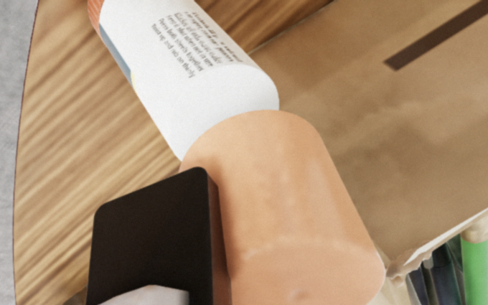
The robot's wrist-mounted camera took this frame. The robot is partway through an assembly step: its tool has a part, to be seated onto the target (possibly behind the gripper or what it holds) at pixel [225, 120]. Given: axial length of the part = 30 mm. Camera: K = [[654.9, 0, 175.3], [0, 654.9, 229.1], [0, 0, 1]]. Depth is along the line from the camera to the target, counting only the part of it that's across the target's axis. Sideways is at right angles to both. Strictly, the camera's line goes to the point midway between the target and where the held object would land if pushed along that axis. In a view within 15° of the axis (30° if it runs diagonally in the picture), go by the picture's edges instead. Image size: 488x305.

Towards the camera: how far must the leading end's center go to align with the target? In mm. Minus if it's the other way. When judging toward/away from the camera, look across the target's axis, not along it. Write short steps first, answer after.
Leading end at [251, 170], target at [225, 120]
Gap along the axis ≈ 26.9 mm
Pushed straight on, it lands at [198, 102]
Its miss has a component of 31.2 px closer to the camera
Scale that way ≈ 3.65 px/mm
Offset = 31.2 / 3.65 = 8.5 mm
Final answer: -8.5
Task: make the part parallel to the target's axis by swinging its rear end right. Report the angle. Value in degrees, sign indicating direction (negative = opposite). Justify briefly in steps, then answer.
Leading end at [251, 170]
20 mm back along its center line: [281, 250]
If it were straight, that would be at [302, 238]
The difference has a component of 24.5 px left
At about 6.17 px/mm, that's 24.5 / 6.17 = 4.0 mm
Its rear end leans asin(4.0 / 20) = 12° that way, so its leading end points right
Final answer: +12
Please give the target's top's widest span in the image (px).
122 px
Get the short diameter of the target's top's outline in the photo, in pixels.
94 px
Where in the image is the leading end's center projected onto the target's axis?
[279, 189]
